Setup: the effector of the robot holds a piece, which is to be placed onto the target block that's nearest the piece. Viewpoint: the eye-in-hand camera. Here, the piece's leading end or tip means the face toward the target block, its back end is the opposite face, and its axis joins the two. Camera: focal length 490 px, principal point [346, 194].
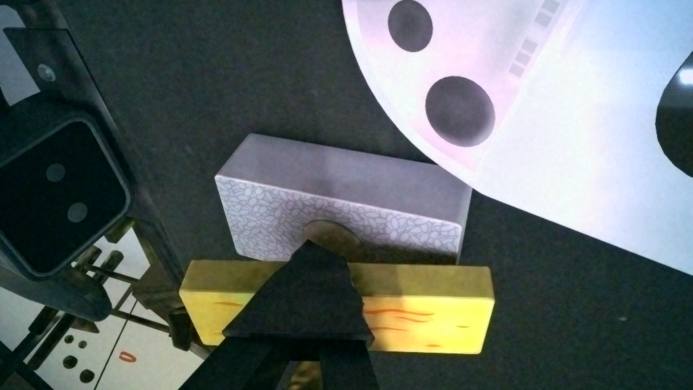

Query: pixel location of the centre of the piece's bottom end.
[339, 289]
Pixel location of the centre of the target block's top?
[331, 246]
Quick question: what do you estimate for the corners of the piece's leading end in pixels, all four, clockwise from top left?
[190, 256], [490, 262], [476, 320], [213, 312]
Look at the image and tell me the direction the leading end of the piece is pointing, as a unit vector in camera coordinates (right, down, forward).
[0.06, -0.69, 0.73]
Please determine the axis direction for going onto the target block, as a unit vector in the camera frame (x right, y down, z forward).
[0.33, -0.66, 0.68]
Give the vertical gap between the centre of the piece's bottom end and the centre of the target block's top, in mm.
11.9
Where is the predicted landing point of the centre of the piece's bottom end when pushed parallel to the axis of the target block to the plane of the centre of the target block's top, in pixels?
[354, 256]
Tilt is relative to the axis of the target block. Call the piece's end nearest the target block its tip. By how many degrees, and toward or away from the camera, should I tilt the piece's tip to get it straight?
5 degrees, toward the camera.
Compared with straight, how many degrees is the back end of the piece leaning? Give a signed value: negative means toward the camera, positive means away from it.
-5°
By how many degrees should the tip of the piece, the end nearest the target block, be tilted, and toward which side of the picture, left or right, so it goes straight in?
15° to the right
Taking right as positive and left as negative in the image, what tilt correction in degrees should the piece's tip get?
15°
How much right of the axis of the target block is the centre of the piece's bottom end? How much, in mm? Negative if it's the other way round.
+7.0
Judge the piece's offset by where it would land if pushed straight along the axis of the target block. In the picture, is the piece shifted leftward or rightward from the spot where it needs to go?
It's shifted rightward.
